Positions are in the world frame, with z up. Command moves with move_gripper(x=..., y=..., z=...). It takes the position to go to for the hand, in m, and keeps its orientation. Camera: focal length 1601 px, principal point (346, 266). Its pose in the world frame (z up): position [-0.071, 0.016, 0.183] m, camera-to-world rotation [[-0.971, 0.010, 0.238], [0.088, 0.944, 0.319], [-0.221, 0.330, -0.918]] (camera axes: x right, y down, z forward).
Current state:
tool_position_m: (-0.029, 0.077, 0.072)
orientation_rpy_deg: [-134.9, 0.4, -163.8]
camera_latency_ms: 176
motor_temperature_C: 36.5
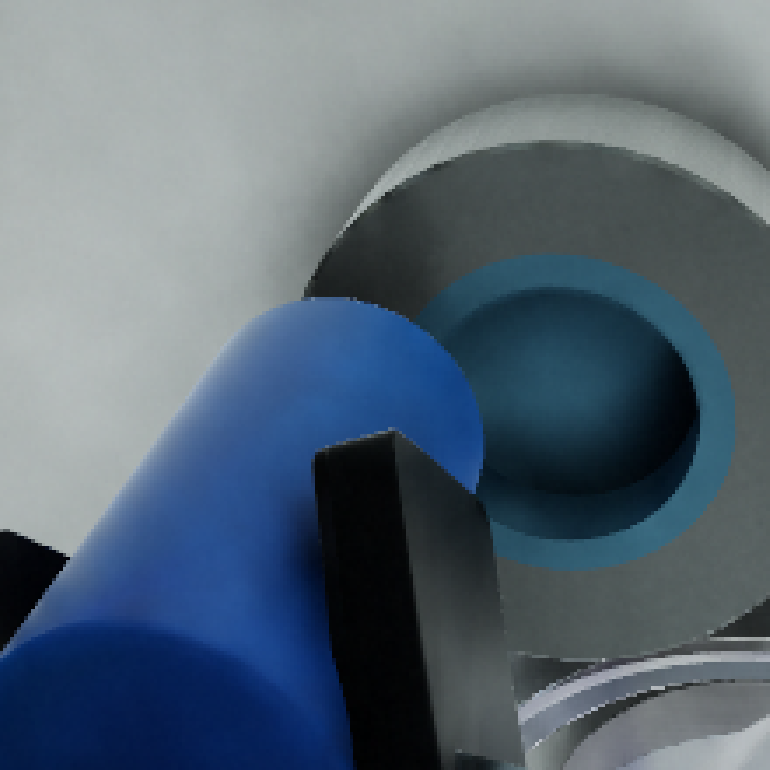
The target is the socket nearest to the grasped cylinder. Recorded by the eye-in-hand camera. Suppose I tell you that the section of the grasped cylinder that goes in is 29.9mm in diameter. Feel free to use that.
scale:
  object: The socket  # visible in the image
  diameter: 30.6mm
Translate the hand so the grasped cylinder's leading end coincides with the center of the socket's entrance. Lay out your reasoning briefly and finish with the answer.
Now at (-0.029, 0.077, 0.072)
Move by (-0.020, 0.006, -0.016)
x: -0.029 - 0.020 = -0.049
y: 0.077 + 0.006 = 0.083
z: 0.072 - 0.016 = 0.056
Final answer: move_gripper(x=-0.049, y=0.083, z=0.056)
